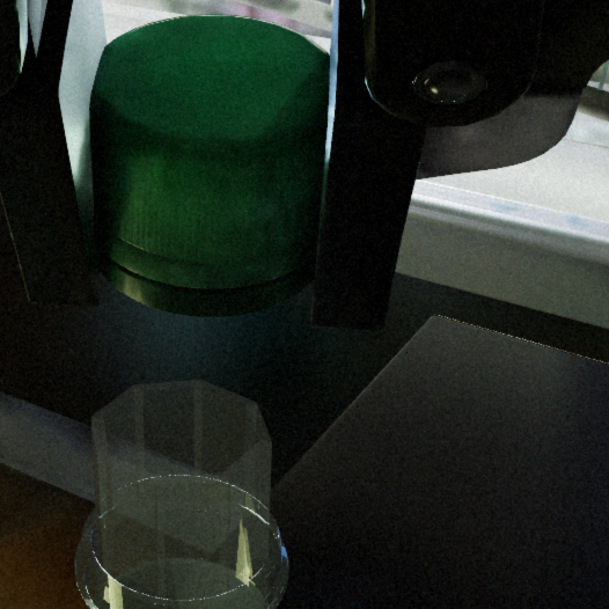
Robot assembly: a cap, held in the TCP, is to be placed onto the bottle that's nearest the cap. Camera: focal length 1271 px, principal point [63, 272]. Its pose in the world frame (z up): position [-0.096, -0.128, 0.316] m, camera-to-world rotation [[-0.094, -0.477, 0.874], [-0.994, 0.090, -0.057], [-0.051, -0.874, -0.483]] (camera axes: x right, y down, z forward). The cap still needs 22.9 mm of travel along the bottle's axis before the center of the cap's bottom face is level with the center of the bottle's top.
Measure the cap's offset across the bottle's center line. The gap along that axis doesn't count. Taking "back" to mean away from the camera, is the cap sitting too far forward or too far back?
too far back

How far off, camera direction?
3.0 mm too far from the camera.

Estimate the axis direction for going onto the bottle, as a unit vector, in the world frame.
[0.00, 0.00, -1.00]

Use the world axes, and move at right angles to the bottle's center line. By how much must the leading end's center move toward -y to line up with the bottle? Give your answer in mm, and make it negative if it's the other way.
-3.6

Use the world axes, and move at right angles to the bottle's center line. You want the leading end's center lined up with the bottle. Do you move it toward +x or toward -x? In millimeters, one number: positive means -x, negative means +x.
2.4

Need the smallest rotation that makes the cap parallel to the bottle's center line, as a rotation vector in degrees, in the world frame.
[1, 11, 0]

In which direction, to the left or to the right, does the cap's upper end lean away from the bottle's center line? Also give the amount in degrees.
Right, 1 degree

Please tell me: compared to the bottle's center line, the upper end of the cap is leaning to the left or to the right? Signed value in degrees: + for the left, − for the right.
-1

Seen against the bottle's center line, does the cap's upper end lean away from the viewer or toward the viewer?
Toward

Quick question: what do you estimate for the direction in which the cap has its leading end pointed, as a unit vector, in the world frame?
[0.19, -0.02, -0.98]

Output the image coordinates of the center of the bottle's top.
[179, 429]

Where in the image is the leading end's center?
[207, 239]

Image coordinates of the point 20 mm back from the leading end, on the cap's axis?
[212, 79]

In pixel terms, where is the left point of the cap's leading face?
[89, 238]

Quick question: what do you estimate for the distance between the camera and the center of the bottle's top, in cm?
14.7 cm

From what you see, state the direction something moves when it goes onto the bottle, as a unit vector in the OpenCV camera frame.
[0.05, 0.87, 0.48]

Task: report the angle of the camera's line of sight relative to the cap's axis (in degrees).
51 degrees

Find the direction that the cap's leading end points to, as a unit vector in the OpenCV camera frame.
[0.05, 0.76, 0.64]

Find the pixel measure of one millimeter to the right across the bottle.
8.8

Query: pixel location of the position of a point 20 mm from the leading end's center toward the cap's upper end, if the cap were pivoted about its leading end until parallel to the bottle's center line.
[208, 62]

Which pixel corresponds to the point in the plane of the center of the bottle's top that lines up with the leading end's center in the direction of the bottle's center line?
[206, 414]

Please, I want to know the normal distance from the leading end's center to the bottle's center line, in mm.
4.3 mm
